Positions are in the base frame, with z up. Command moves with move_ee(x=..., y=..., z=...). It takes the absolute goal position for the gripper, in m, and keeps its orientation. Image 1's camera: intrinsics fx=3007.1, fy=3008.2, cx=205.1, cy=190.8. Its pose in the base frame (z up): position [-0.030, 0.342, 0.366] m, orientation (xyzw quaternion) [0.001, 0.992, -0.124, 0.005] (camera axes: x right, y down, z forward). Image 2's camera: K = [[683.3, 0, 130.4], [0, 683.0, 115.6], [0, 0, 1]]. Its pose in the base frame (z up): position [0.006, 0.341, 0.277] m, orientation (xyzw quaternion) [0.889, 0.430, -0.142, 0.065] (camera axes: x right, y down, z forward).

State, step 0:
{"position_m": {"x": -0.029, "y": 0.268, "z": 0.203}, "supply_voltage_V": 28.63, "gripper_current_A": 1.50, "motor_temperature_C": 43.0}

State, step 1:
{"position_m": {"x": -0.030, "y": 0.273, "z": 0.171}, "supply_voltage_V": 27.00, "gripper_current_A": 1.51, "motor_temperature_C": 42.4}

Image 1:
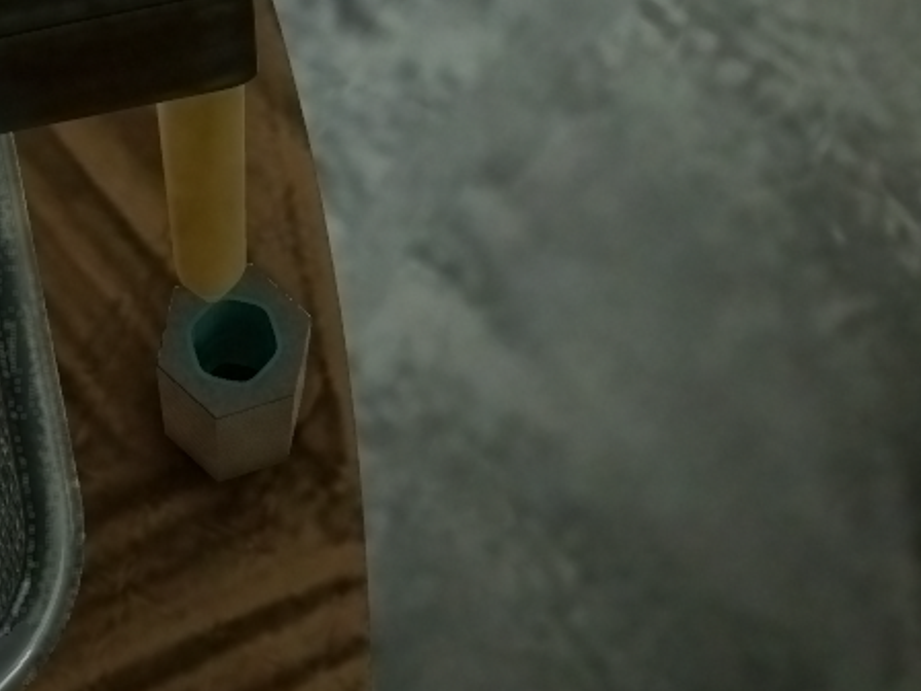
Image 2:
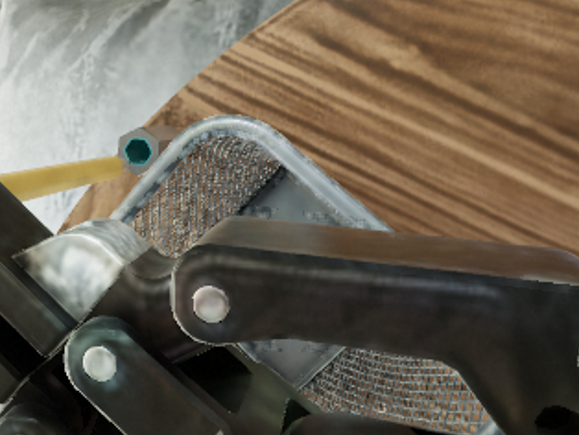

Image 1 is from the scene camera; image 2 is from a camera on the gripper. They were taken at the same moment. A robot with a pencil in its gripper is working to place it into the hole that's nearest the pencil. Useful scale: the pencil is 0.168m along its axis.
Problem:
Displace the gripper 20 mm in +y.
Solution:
move_ee(x=-0.030, y=0.293, z=0.171)
